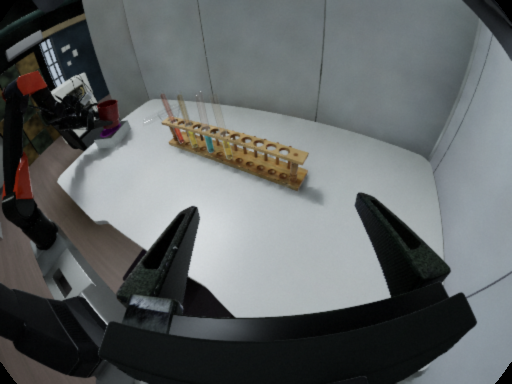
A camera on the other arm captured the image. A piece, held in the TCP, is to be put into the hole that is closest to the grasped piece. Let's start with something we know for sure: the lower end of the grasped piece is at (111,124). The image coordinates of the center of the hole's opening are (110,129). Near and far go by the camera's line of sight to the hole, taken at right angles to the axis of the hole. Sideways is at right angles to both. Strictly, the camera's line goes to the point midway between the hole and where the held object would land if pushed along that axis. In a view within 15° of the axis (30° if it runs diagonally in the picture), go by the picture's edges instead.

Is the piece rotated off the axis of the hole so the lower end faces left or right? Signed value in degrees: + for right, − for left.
-13
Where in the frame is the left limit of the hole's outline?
(101,135)
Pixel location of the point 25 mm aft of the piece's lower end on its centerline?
(109,119)
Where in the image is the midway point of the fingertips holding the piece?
(112,118)
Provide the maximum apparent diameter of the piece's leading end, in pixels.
17
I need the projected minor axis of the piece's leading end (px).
7
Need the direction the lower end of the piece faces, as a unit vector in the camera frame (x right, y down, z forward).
[-0.16, 0.72, 0.68]
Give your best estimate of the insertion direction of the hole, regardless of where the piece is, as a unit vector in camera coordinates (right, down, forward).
[0.05, 0.65, 0.76]
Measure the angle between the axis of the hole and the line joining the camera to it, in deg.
69
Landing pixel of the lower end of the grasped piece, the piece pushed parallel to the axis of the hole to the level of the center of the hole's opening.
(112,128)
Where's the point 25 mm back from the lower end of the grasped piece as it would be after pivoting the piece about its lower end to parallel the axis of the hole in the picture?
(108,119)
